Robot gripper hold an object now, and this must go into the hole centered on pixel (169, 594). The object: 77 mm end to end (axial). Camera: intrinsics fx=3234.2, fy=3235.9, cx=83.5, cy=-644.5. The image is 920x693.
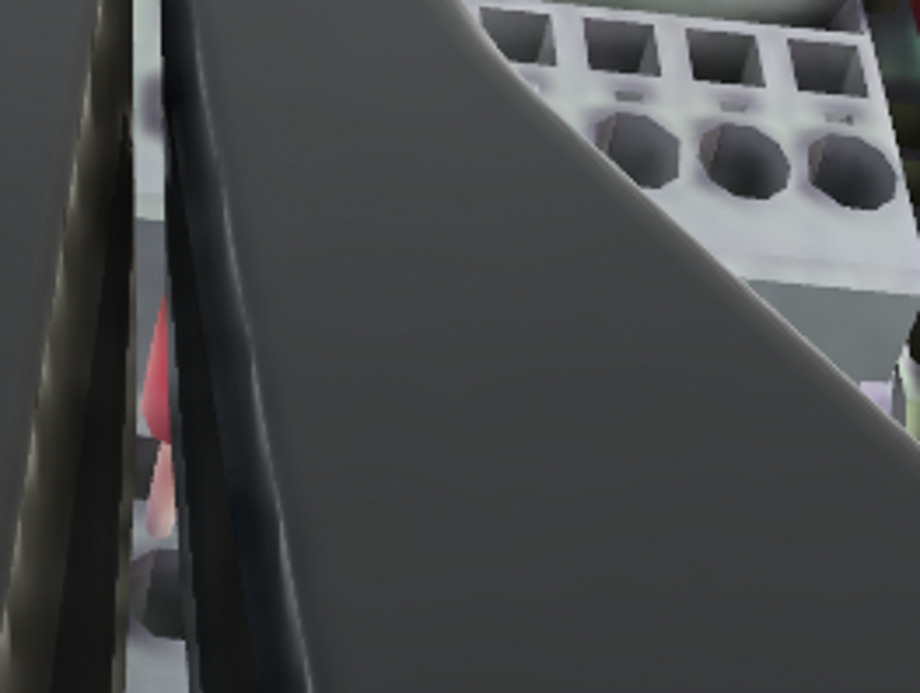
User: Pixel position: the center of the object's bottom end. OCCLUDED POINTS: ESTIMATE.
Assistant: x=161, y=526
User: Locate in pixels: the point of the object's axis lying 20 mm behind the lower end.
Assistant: x=148, y=247
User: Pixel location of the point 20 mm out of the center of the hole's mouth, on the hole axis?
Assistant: x=229, y=290
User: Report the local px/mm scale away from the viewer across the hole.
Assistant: 19.6
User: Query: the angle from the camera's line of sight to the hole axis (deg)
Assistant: 36
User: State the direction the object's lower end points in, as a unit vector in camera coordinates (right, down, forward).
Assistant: [0.04, 0.79, 0.61]
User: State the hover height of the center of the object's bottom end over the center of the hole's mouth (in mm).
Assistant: 1.5
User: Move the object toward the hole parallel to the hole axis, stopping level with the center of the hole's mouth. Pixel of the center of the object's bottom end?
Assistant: x=157, y=547
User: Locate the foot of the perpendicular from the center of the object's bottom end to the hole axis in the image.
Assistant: x=173, y=573
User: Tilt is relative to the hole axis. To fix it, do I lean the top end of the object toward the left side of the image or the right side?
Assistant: Right side
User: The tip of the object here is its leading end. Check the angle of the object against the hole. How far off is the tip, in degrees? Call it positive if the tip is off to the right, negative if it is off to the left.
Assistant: +8°
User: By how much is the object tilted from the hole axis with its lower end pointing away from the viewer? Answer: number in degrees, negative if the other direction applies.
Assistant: 6
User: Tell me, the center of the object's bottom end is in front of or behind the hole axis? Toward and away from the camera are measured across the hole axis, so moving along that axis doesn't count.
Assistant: behind
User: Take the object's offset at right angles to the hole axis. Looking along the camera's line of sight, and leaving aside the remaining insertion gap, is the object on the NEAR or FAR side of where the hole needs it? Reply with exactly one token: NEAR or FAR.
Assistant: FAR
